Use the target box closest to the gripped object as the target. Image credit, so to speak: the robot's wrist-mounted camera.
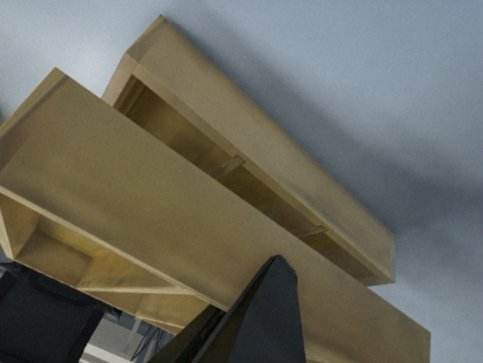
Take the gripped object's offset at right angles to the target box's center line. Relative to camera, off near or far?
Near

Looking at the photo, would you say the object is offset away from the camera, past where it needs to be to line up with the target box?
No

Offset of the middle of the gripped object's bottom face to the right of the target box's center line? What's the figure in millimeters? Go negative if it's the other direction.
+2

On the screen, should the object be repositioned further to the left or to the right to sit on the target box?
It should be repositioned further to the left.

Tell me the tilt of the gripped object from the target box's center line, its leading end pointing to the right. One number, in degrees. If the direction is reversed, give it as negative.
+1

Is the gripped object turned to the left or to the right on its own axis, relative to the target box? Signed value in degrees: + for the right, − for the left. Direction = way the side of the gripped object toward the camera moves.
-1

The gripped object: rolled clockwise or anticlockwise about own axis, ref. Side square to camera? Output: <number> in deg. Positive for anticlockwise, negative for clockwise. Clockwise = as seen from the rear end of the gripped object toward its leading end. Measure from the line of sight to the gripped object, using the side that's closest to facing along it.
-20

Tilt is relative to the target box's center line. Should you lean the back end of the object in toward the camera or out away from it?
toward

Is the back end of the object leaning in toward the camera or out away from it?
away
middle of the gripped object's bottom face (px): (171, 260)
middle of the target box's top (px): (175, 244)
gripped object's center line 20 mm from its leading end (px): (160, 284)
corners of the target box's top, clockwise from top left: (124, 50), (396, 283), (192, 308), (37, 220)
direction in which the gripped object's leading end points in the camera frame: [0.36, -0.83, 0.43]
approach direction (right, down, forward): [0.32, -0.77, 0.55]
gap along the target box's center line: 23 mm
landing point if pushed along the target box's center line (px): (182, 235)
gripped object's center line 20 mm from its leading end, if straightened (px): (161, 283)
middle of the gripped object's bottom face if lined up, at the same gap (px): (165, 268)
